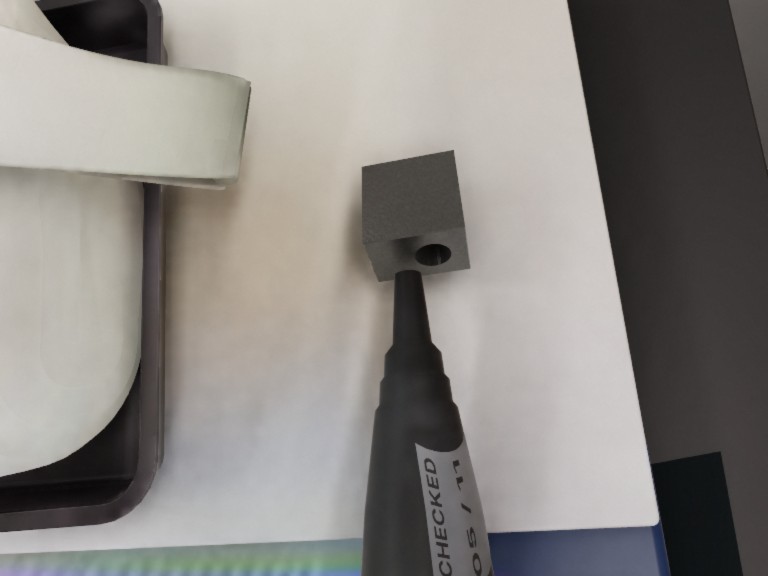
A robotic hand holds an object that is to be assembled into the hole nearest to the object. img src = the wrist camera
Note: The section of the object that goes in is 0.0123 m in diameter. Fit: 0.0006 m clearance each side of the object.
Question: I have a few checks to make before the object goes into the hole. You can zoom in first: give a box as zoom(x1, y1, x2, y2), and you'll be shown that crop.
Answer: zoom(330, 210, 490, 370)
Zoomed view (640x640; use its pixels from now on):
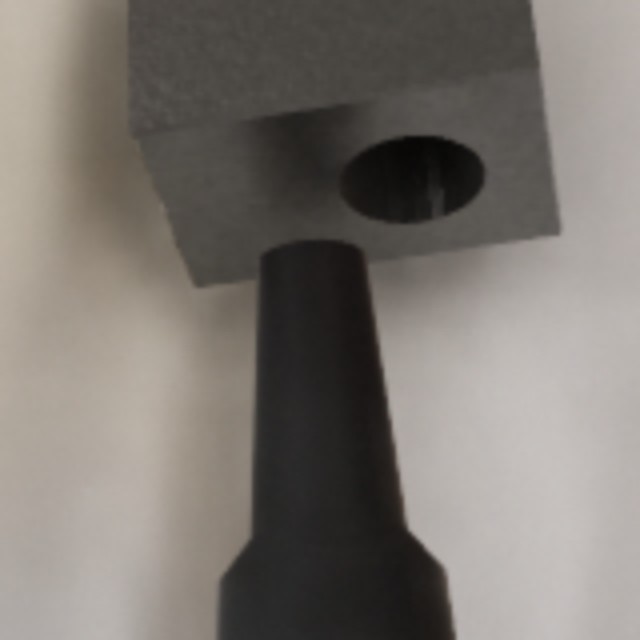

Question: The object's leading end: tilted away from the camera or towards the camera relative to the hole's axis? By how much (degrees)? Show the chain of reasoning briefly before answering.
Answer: If it were straight, the object would be seen about 56° from end-on
It's seen about 69° from end-on
Its rear end leans 69 - 56 = 13° away from the camera, so its leading end points towards the camera
So: towards, 13°

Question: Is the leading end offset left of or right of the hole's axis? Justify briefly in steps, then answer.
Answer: Leading end at (311, 259), hole at (412, 180)
Gap along the axis ≈ 5.9 mm
Pushed straight in, it lands at (308, 207)
Its miss has a component of 105.6 px left
Scale that way ≈ 10.79 px/mm
Offset = 105.6 / 10.79 = 9.8 mm
So: left

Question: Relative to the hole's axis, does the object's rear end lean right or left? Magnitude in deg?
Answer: left, 1°

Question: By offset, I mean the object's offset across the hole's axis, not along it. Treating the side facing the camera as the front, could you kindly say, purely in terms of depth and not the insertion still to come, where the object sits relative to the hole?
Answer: Behind it

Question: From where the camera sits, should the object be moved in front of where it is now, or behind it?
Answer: in front
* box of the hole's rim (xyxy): [339, 135, 485, 223]
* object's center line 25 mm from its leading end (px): (328, 524)
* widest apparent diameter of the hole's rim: 148 px
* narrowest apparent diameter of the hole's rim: 87 px
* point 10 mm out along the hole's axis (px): (421, 270)
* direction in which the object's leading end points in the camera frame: [-0.04, -0.94, 0.33]
